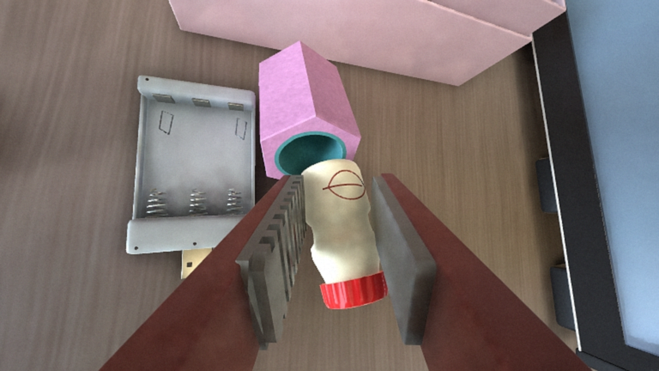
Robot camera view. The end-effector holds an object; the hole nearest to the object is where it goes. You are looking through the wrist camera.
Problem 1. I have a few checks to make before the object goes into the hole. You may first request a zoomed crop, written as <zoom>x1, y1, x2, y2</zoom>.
<zoom>160, 40, 460, 340</zoom>
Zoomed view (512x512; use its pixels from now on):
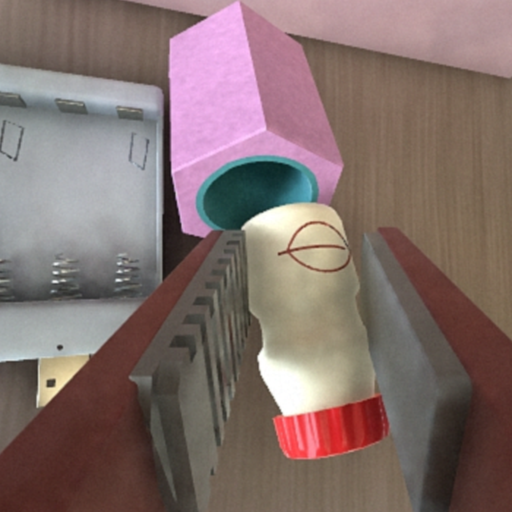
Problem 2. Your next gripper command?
Tilt the object's back end 10° towards the camera, pivoting on its leading end. Move the object 5.4 mm left and 3.6 mm towards the camera. Then push it straight in.
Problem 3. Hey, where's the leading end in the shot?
(287, 224)
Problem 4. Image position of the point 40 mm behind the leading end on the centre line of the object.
(331, 417)
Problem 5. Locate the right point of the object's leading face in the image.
(336, 214)
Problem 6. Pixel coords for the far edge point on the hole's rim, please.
(266, 232)
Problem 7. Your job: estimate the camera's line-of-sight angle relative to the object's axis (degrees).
65°
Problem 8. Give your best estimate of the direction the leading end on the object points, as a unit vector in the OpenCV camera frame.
[-0.20, -0.91, 0.36]
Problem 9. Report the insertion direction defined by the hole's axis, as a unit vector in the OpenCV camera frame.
[-0.18, -0.84, 0.52]
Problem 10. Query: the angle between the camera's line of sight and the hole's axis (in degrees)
51°
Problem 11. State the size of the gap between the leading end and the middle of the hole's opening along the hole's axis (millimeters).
4.9 mm
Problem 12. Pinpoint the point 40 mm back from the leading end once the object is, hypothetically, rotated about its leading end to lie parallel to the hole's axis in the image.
(329, 418)
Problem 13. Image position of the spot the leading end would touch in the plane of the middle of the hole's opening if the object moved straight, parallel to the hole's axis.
(284, 207)
